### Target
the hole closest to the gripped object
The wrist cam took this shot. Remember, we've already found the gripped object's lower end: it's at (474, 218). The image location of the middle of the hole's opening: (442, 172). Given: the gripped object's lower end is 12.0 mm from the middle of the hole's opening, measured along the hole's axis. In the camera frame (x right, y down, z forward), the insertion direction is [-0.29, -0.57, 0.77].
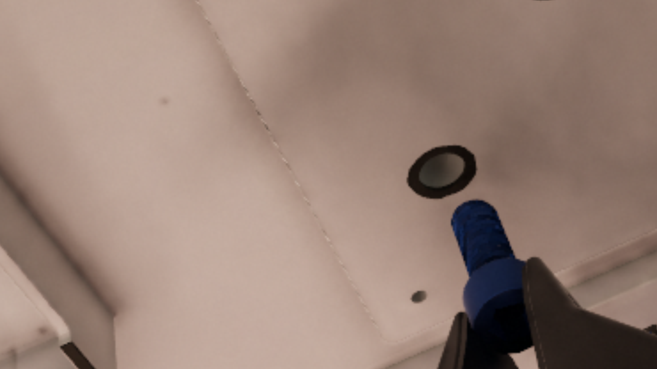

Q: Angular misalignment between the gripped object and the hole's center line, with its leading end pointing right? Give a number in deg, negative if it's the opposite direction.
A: 1.1
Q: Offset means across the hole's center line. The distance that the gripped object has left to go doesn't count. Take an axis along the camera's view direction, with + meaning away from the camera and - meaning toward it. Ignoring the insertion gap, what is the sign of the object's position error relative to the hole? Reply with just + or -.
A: +
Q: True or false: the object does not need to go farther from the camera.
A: True
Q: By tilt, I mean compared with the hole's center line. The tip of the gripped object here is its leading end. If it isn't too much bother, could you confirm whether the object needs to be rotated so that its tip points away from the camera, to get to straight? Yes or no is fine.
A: No
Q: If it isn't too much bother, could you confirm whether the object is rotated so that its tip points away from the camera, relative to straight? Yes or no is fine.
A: Yes
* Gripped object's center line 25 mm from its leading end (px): (509, 308)
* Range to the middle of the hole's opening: 21.0 cm
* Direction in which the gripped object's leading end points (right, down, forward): [-0.22, -0.44, 0.87]
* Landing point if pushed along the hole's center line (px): (455, 174)
